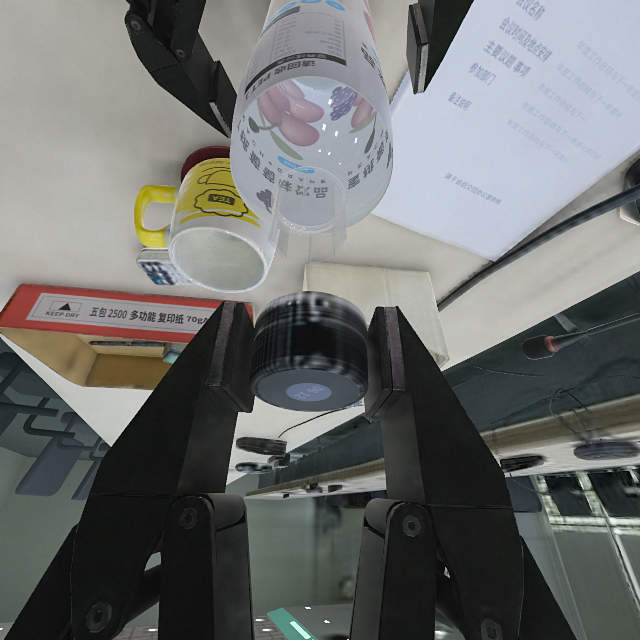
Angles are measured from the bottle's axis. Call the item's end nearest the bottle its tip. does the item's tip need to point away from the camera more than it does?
no

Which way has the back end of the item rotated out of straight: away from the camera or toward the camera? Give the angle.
Toward the camera, 5°

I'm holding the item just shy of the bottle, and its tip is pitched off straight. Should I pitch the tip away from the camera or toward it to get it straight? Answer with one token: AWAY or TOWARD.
TOWARD

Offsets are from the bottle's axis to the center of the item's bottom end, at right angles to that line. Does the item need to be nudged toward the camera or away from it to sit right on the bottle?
Toward it

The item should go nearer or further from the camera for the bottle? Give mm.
Nearer, 3 mm.

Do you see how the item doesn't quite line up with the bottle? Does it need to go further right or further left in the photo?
It needs to go further left.

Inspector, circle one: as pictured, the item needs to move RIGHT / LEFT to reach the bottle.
Left

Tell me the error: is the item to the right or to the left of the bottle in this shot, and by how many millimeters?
To the right, 3 millimeters
